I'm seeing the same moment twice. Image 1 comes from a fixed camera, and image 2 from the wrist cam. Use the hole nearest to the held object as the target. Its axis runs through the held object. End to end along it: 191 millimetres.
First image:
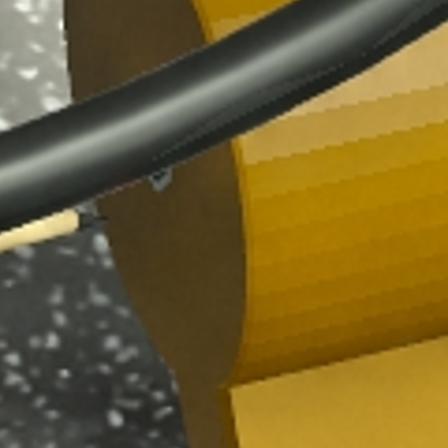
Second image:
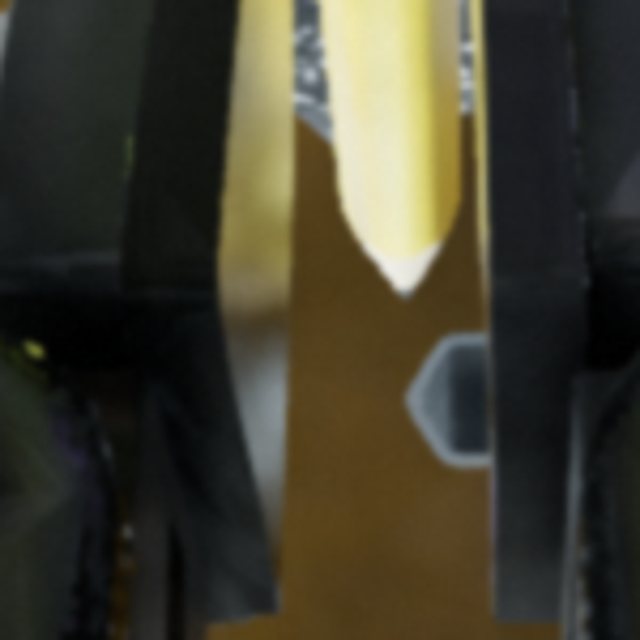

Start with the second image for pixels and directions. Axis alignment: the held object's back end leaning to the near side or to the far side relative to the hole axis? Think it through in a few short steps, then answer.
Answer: If it were straight, the held object would be seen about 34° from end-on
It's seen about 21° from end-on
Its back end leans 34 - 21 = 13° to the near side, so its leading end points to the far side
Answer: Near side
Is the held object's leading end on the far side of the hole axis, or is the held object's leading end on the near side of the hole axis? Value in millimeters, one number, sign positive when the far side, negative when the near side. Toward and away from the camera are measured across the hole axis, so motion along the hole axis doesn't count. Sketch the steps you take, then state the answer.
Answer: The second image: leading end at (406, 295), hole at (485, 397)
The first image: leading end at (107, 219), hole at (150, 136)
Let g be the gap along the axis, d the offset away from the second image's camera, and s the offset to the right in the second image
s ≈ -5.2 mm
In the second image it looks 6.7 mm out along the axis: 0.52 g + 0.85 d + 0.03 s = 6.7
In the first image it looks 5.6 mm out along the axis: 0.96 g + 0.21 d + 0.19 s = 5.6
Solving: g = 5.9 mm, d = 4.5 mm
Answer: 4.5
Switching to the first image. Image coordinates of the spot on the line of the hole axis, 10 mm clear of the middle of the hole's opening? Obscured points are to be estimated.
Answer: (49, 157)
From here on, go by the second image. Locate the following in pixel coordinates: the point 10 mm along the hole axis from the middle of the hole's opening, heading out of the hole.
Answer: (484, 312)
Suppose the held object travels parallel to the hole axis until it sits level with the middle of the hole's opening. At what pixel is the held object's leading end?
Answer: (409, 344)
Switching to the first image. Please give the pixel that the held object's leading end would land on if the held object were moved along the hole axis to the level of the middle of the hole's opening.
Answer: (166, 206)
